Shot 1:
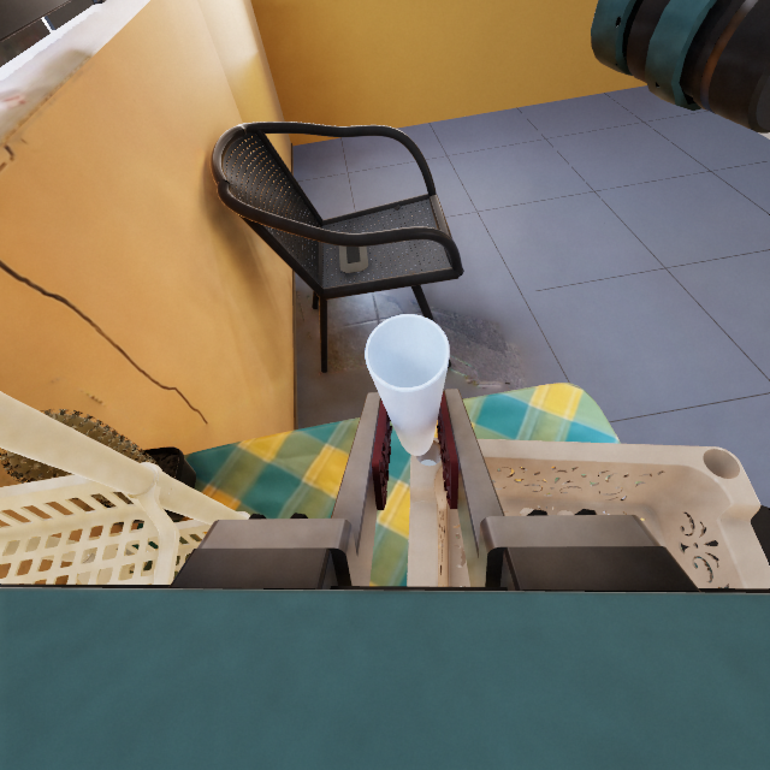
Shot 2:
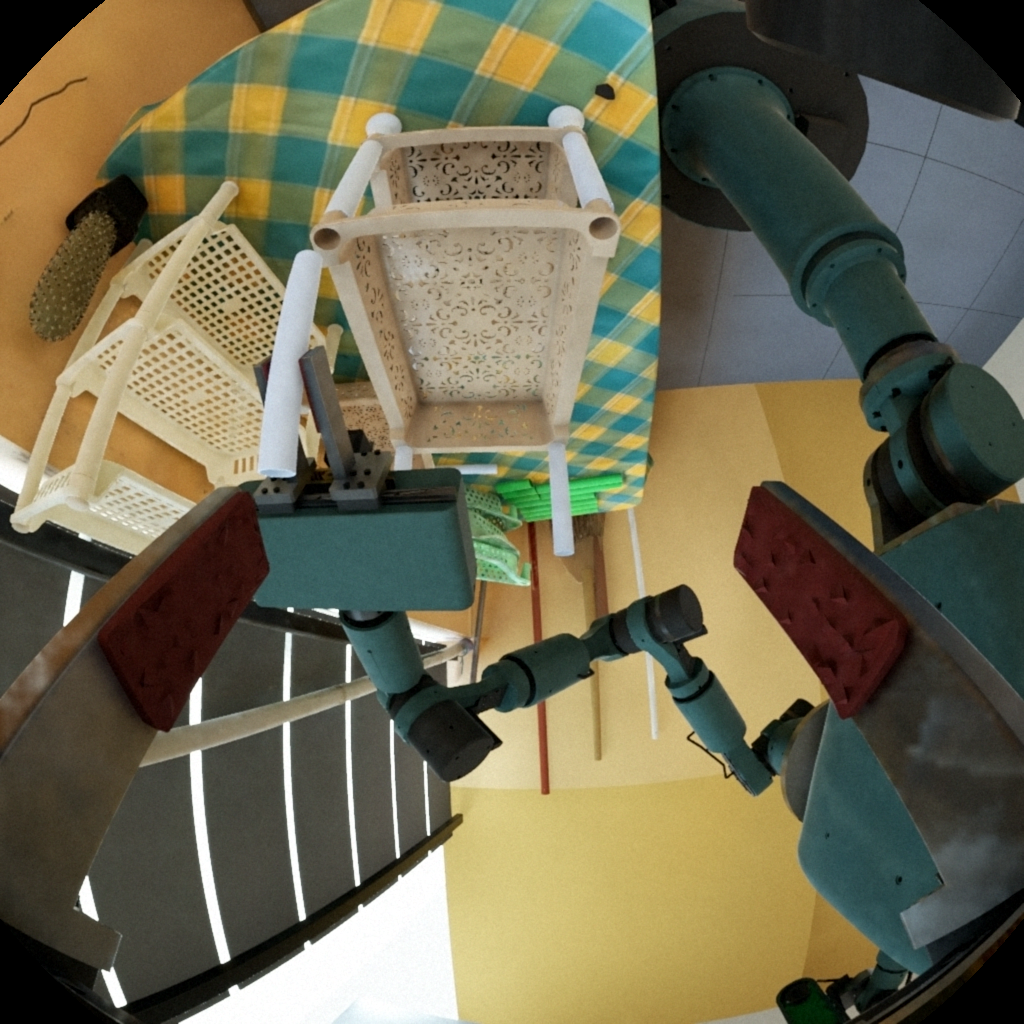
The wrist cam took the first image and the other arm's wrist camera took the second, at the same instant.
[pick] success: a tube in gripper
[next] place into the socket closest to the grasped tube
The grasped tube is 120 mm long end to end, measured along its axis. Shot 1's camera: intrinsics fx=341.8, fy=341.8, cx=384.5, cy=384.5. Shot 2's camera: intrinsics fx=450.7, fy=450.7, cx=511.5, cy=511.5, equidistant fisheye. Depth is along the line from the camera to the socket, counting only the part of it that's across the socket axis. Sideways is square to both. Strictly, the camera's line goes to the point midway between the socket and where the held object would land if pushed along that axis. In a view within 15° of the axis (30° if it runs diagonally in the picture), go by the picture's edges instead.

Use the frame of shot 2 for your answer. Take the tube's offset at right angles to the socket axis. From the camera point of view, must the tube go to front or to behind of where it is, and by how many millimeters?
To front, 4 mm
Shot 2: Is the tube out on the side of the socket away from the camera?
Yes
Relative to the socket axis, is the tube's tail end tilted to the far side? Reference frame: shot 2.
yes
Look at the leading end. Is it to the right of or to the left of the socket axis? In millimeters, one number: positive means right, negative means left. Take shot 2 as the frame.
-5
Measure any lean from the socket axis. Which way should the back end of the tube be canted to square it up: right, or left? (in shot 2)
It should be canted left.
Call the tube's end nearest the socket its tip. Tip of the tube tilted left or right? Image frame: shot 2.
Left
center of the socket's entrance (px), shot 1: [428, 452]
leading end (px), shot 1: [417, 441]
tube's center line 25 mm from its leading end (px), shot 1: [416, 433]
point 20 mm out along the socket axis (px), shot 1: [429, 438]
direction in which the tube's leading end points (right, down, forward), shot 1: [0.11, 0.32, 0.94]
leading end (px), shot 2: [309, 258]
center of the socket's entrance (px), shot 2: [327, 239]
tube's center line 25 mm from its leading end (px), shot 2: [301, 294]
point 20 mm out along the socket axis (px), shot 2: [318, 259]
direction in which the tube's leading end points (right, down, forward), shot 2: [-0.02, -0.99, 0.13]
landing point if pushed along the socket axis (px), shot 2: [316, 241]
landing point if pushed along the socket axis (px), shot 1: [417, 452]
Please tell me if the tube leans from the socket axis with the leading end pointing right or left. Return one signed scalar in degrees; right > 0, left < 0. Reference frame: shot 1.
0
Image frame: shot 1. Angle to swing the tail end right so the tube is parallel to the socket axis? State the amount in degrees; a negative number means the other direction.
0
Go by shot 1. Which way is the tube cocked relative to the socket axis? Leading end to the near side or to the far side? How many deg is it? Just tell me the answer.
far side, 14 degrees
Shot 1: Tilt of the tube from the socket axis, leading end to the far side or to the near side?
far side
